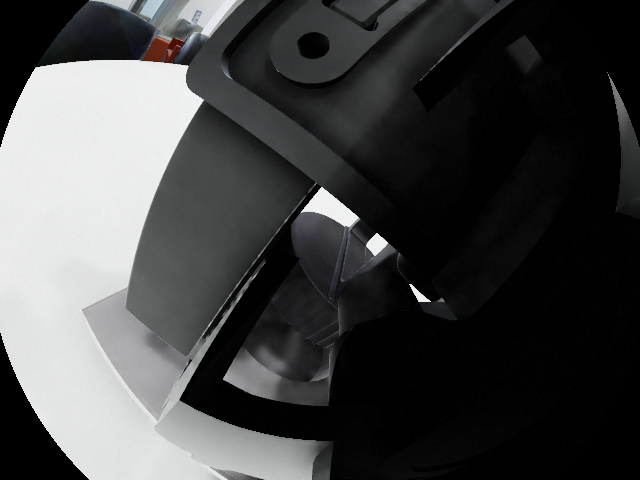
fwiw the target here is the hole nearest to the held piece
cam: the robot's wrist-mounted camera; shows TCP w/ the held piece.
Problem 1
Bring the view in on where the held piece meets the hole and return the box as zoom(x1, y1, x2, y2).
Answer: zoom(130, 170, 390, 430)
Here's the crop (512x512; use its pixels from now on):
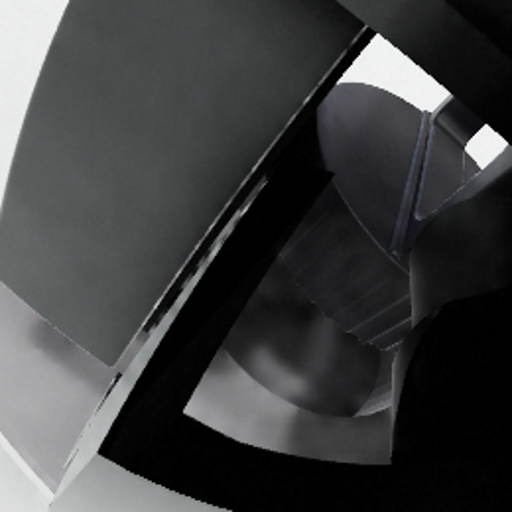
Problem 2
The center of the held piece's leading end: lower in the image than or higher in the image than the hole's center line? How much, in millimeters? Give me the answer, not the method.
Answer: Higher, 0.3 mm
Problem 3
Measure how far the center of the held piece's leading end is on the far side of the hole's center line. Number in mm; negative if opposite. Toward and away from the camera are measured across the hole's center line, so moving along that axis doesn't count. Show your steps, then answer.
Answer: Leading end at [377, 235], hole at [323, 280]
Gap along the axis ≈ 14.8 mm
Pushed straight in, it lands at [343, 262]
Its miss has a component of 26.0 px away from the camera
Scale that way ≈ 2.43 px/mm
Offset = 26.0 / 2.43 = 10.7 mm
Final answer: +10.7
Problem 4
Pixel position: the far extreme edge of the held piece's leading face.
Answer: [422, 197]
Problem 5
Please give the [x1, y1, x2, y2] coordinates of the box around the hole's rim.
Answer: [191, 167, 425, 415]
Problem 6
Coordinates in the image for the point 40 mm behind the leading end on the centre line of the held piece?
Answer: [489, 136]
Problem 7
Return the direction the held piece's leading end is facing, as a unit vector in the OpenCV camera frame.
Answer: [-0.62, 0.64, 0.44]
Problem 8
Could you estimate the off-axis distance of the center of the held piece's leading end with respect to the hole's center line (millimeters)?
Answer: 10.7 mm
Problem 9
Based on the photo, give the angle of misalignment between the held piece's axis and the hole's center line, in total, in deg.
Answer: 1°
